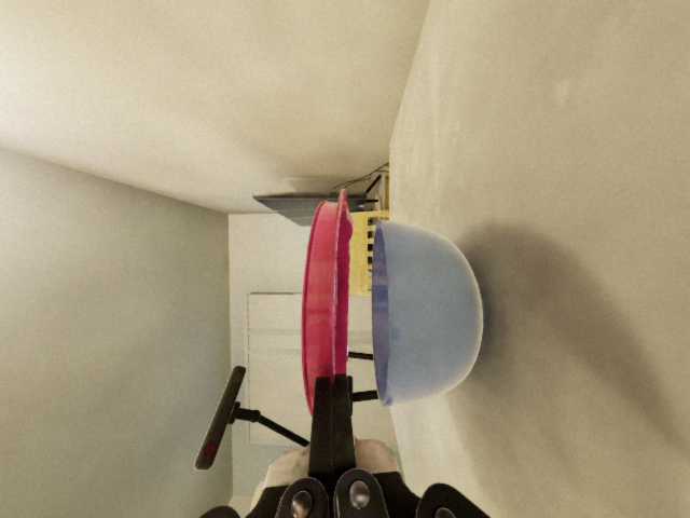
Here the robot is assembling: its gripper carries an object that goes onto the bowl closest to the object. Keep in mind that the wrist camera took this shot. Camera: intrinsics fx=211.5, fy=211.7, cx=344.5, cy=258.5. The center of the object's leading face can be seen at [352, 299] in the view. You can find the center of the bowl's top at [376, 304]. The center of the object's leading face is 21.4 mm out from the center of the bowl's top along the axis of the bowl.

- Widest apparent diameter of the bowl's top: 186 px
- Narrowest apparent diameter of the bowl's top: 18 px
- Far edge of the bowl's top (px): [371, 304]
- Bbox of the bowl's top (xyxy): [371, 220, 389, 406]
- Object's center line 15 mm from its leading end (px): [334, 299]
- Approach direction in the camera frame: [1.00, 0.00, -0.06]
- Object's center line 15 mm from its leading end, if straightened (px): [334, 299]
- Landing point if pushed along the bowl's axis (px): [378, 300]
